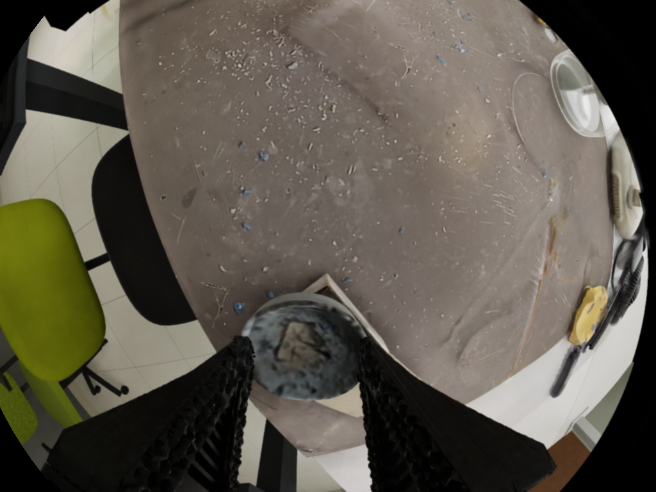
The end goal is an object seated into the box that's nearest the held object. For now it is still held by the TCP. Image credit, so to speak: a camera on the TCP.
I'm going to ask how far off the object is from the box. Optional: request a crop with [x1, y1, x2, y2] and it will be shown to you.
[100, 150, 400, 450]
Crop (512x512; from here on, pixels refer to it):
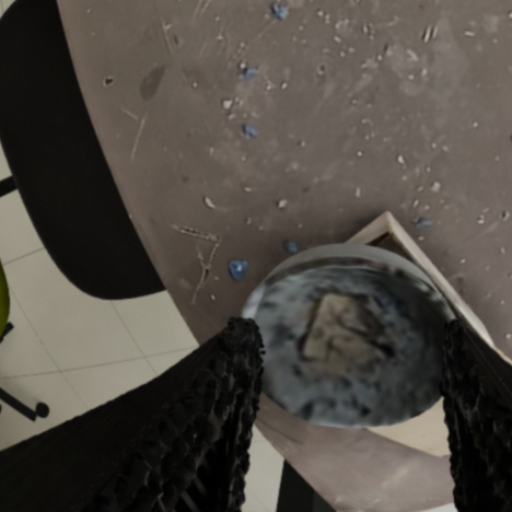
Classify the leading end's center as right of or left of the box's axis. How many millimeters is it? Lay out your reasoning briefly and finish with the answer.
Leading end at (349, 327), box at (377, 346)
Gap along the axis ≈ 11.2 mm
Pushed straight in, it lands at (350, 305)
Its miss has a component of 26.7 px left
Scale that way ≈ 3.52 px/mm
Offset = 26.7 / 3.52 = 7.6 mm
=> 7.6 mm left
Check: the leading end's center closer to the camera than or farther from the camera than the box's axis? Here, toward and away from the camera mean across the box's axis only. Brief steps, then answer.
Leading end at (349, 327), box at (377, 346)
Gap along the axis ≈ 11.2 mm
Pushed straight in, it lands at (350, 305)
Its miss has a component of 41.5 px closer to the camera
Scale that way ≈ 2.84 px/mm
Offset = 41.5 / 2.84 = 14.6 mm
=> Closer
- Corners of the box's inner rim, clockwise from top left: (255, 331), (390, 235), (493, 351), (367, 427)
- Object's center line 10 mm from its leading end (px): (348, 350)
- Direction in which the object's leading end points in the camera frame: [-0.05, -0.20, 0.98]
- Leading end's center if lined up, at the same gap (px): (379, 370)
